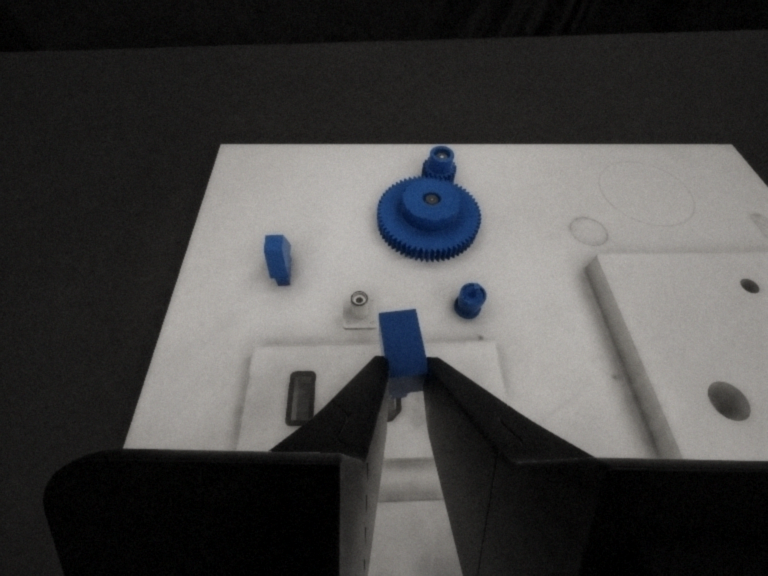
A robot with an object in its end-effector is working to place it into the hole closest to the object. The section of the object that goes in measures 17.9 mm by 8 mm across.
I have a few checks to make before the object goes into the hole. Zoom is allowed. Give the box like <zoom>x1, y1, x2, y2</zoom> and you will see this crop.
<zoom>320, 330, 460, 470</zoom>
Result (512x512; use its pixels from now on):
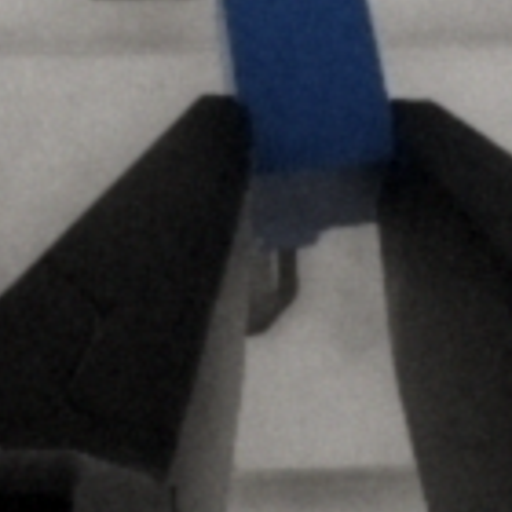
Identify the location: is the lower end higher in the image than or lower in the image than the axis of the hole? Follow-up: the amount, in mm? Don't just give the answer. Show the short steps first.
Lower end at (287, 157), hole at (236, 236)
Gap along the axis ≈ 33.8 mm
Pushed straight in, it lands at (271, 247)
Its miss has a component of 10.3 px down in the image
Scale that way ≈ 8.35 px/mm
Offset = 10.3 / 8.35 = 1.2 mm
Final answer: 1.2 mm lower
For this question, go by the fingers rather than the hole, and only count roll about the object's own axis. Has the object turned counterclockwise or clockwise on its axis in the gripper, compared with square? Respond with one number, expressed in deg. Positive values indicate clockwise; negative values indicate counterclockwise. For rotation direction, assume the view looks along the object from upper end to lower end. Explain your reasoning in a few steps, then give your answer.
Across its lower end, its midline runs from (247, 162) to (327, 153)
Square in the fingers, that would run from (247, 157) to (327, 158)
So it's rolled about 8° counterclockwise
Final answer: -8
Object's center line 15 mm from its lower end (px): (295, 100)
